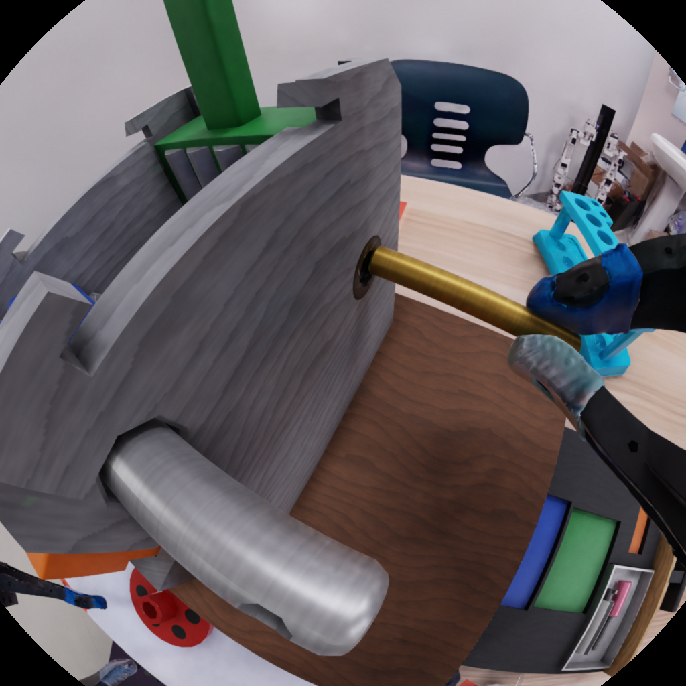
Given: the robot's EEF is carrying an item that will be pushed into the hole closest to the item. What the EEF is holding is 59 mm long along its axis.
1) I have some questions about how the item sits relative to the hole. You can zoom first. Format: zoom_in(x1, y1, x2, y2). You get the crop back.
zoom_in(340, 170, 520, 350)
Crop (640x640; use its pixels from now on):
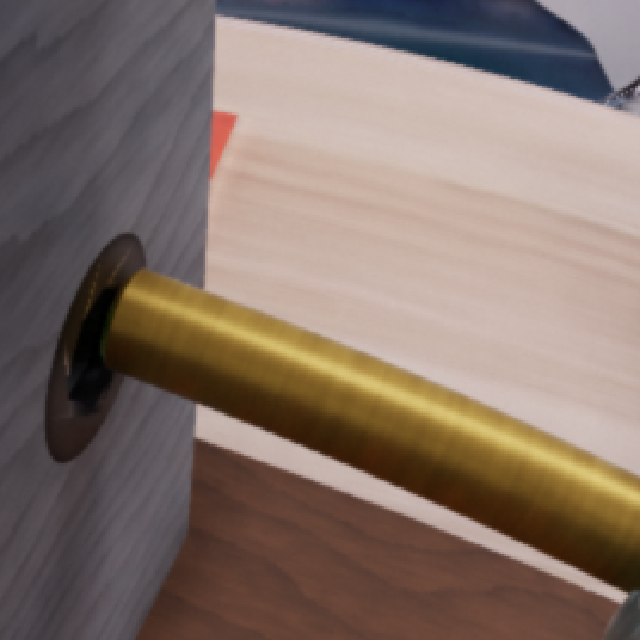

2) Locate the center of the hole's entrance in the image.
(97, 347)

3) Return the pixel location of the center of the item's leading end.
(120, 316)

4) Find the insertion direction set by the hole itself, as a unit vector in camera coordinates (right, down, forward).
[-0.87, -0.38, 0.30]

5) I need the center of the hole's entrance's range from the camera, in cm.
7.9 cm

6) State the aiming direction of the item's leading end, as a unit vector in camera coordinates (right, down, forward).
[-0.88, -0.40, 0.25]

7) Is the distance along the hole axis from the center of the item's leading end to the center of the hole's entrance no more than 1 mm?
Yes

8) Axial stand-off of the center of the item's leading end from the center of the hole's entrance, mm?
0.8 mm

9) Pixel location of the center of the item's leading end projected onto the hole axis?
(107, 351)

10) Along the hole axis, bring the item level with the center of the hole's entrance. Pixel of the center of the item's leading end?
(110, 313)

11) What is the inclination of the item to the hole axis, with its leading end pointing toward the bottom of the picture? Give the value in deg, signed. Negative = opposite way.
-2

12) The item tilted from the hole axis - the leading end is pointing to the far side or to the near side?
Near side
